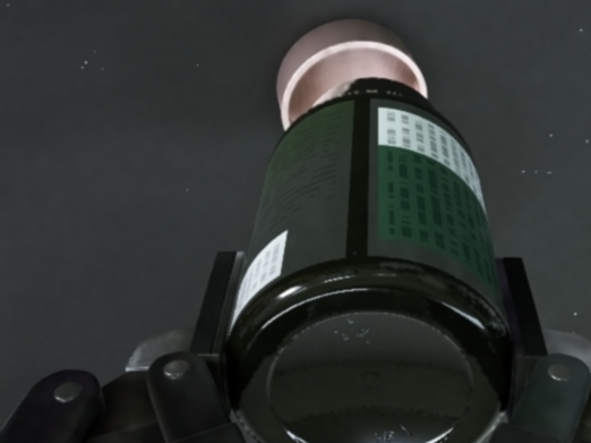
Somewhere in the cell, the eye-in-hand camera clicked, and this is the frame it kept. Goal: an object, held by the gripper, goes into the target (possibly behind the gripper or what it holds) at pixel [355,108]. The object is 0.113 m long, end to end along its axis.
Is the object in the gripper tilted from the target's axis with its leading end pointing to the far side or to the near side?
far side

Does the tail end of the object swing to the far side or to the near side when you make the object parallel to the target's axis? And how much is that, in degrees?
far side, 10°

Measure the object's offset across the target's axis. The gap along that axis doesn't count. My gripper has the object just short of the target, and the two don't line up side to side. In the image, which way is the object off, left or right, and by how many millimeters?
Right, 1 mm

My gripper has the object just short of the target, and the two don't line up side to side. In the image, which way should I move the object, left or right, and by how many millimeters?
Left, 1 mm

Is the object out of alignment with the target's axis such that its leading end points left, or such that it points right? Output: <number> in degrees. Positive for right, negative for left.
10

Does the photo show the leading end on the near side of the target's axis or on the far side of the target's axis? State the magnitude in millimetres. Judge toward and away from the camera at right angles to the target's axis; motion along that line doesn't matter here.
near side, 3 mm

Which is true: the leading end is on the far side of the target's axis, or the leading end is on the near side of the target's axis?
near side

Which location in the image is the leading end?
(373, 143)

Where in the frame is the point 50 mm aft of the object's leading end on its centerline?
(372, 228)

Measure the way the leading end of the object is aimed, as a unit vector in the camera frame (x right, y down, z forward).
[-0.03, -0.52, 0.85]

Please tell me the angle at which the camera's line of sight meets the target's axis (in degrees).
34°

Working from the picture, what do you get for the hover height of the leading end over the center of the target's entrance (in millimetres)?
28 mm

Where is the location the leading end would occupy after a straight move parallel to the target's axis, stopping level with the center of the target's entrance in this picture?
(356, 99)

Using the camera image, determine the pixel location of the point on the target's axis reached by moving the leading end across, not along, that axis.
(371, 152)

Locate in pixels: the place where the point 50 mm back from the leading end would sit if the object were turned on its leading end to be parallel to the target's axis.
(409, 242)

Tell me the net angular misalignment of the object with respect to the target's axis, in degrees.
14°
